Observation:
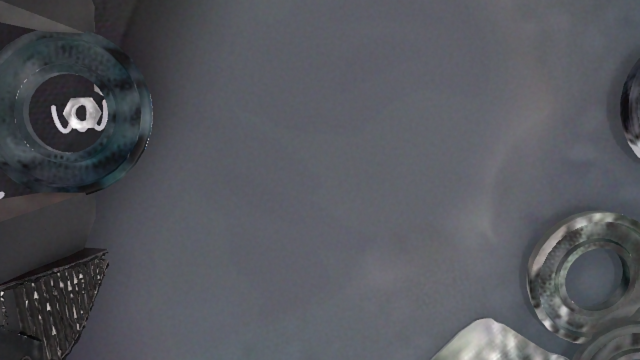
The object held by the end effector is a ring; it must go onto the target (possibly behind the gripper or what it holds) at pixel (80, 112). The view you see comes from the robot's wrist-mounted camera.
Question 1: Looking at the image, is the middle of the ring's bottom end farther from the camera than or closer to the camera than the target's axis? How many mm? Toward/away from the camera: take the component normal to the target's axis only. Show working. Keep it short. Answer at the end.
Leading end at [70, 113], target at [80, 112]
Gap along the axis ≈ 3.8 mm
Pushed straight on, it lands at [73, 113]
Its miss has a component of 6.3 px farther from the camera
Scale that way ≈ 3.48 px/mm
Offset = 6.3 / 3.48 = 1.8 mm
So: 1.8 mm farther

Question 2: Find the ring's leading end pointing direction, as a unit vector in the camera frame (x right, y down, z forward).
[-0.14, -0.08, 0.99]

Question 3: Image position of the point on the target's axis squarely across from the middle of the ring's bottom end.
[76, 112]
